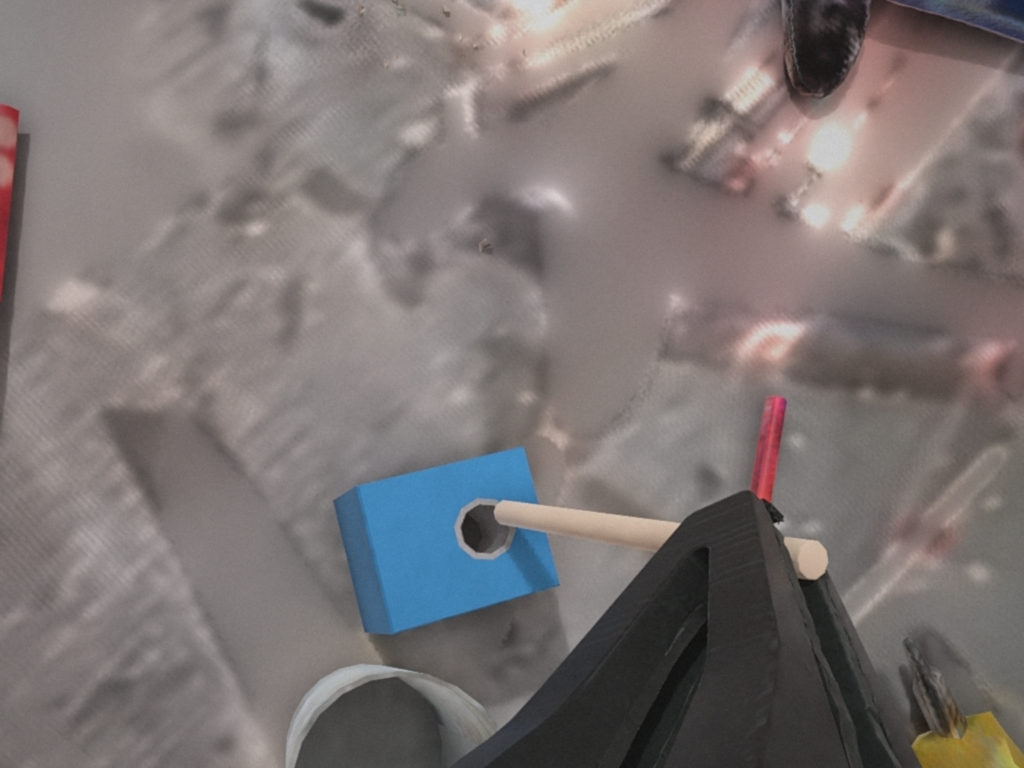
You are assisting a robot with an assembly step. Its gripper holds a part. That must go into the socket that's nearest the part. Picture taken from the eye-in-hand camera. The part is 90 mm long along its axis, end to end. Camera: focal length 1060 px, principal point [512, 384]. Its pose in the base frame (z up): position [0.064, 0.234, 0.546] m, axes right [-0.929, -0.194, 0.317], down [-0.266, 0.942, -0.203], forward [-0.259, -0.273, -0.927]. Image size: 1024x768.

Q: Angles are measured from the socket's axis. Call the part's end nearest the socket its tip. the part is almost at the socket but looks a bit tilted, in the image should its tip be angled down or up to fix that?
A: its tip should be angled down.
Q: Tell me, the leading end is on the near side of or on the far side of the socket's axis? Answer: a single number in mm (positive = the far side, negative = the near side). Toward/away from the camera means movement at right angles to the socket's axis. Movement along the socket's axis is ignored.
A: 2.9
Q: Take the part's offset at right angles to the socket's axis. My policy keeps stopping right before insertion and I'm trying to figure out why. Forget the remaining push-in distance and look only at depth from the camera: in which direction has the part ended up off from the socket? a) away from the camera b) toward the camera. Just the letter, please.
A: a
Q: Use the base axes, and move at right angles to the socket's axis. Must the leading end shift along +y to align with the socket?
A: Yes
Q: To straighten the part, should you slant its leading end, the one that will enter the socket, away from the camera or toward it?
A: away
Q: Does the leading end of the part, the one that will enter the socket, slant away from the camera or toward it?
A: toward
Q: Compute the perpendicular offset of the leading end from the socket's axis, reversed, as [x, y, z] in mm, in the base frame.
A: [1.6, 3.2, 0.0]
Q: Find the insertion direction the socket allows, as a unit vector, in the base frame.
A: [0.00, 0.00, -1.00]
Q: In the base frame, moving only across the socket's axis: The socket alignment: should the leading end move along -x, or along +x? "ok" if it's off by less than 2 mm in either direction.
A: ok
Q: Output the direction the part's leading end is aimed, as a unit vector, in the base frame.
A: [0.14, -0.12, -0.98]
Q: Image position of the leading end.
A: [504, 512]
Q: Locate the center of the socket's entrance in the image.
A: [485, 528]
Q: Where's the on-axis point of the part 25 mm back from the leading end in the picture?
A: [562, 521]
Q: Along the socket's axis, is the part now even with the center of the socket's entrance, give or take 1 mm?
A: No
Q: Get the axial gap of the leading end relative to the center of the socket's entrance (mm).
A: 5.4
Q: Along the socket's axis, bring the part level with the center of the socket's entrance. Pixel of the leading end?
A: [495, 514]
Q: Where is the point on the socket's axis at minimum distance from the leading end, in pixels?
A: [493, 526]
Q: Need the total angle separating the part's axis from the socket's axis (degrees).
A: 11
